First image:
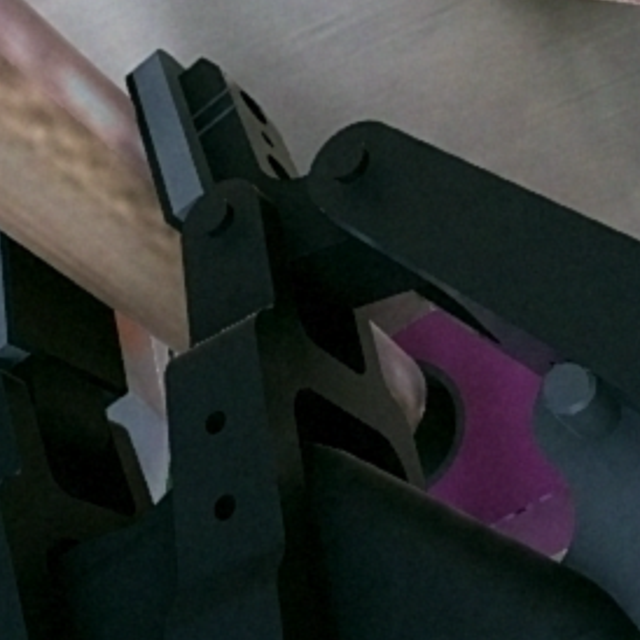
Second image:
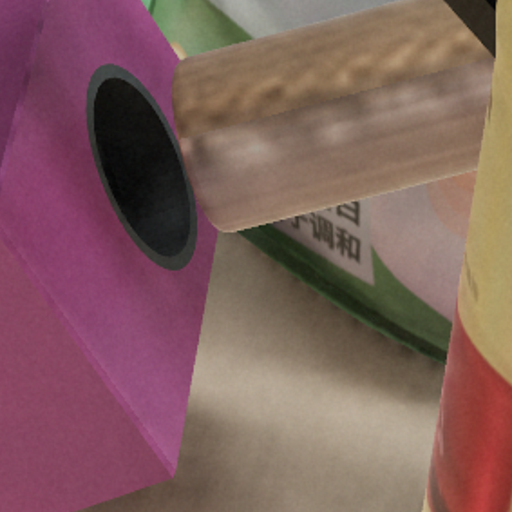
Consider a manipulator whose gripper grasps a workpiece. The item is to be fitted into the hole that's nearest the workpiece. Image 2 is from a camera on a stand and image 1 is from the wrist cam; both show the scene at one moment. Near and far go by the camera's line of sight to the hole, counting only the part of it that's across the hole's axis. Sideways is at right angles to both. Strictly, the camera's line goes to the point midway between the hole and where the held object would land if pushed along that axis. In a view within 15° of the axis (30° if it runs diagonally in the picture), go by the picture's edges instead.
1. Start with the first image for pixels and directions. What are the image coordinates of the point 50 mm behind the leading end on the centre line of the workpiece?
(217, 285)
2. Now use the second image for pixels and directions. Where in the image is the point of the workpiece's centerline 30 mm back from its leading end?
(387, 98)
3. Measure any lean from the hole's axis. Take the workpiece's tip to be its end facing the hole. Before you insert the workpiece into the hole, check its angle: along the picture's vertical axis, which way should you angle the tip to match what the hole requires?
Down
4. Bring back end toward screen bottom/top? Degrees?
Toward screen top, 6°
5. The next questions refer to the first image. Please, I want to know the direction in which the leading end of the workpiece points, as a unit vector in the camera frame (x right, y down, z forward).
[0.56, 0.52, 0.65]
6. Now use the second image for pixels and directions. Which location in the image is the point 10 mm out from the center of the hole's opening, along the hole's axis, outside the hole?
(199, 145)
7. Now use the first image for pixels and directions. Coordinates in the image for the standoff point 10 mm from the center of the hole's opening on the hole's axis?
(374, 412)
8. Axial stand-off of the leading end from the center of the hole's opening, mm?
10 mm
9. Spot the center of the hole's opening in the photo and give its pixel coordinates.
(394, 428)
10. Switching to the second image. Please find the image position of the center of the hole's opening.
(142, 166)
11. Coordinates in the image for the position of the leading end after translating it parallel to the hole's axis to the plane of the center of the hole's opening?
(144, 168)
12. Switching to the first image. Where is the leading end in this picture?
(373, 411)
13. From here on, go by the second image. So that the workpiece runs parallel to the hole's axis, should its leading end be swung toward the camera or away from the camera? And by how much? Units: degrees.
Away, 8 deg
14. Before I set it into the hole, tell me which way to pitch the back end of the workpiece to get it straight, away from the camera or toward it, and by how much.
Toward the camera by 8°
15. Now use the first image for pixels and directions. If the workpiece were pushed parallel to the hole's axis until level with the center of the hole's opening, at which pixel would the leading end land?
(393, 427)
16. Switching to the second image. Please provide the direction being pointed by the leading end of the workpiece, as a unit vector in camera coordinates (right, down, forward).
[-0.94, 0.24, 0.25]
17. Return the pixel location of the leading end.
(199, 147)
